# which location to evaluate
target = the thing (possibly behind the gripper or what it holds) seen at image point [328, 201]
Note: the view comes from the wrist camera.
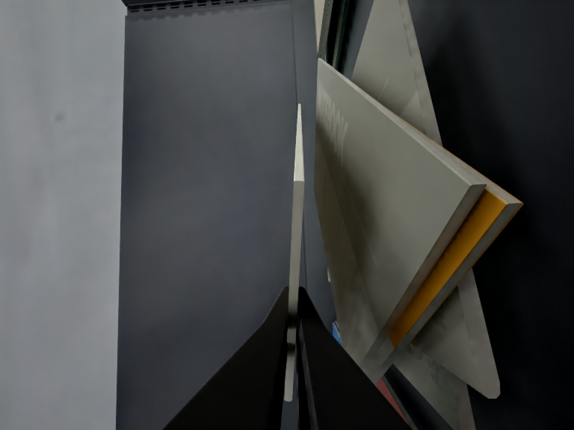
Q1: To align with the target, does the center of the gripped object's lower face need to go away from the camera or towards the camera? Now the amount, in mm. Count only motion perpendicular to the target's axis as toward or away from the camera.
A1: Unclear from this view: somewhere between 23.0 mm towards and 4.0 mm towards. A closer look or another angle would help.
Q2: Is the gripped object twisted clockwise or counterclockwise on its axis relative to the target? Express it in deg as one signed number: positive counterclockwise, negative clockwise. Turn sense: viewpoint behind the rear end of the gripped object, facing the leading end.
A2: 9
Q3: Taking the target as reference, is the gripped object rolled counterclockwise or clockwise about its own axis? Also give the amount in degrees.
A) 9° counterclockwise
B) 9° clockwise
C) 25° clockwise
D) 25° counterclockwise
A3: A
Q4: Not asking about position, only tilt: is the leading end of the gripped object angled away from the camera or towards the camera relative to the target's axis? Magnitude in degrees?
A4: 0°
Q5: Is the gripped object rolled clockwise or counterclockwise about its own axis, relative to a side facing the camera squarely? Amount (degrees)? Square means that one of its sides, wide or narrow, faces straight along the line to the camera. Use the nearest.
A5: clockwise, 32°
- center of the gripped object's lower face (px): (297, 211)
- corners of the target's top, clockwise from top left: (315, 87), (415, 269), (348, 385), (313, 190)
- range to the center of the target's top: 16.2 cm
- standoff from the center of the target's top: 23.3 mm
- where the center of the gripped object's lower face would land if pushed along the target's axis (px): (326, 210)
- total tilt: 5°
